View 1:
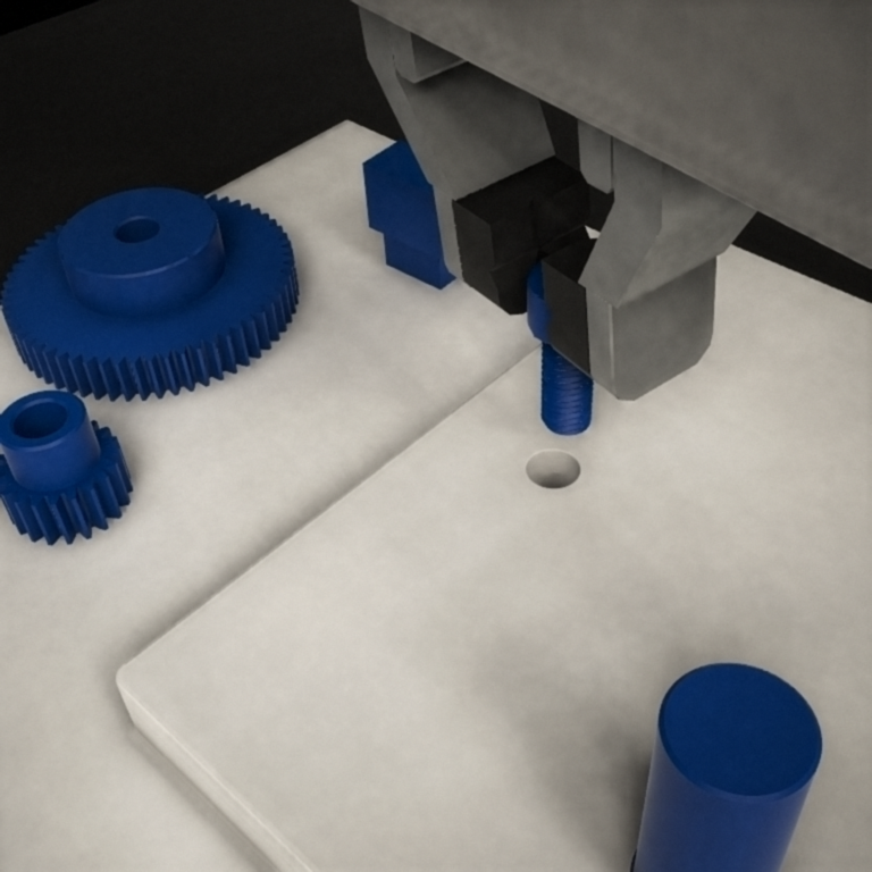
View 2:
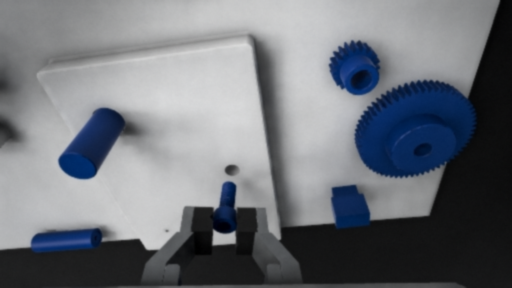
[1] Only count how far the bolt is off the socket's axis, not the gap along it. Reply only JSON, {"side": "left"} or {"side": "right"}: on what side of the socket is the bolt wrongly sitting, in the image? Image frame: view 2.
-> {"side": "left"}
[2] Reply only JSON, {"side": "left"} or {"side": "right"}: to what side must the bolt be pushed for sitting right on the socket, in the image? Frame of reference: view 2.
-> {"side": "right"}
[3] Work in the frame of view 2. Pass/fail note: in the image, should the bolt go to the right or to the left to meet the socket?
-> To the right
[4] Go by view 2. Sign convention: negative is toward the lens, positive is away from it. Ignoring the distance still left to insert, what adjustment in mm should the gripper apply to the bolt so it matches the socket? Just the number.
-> -2
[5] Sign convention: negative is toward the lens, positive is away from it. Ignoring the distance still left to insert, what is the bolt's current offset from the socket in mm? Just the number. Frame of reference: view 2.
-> 2
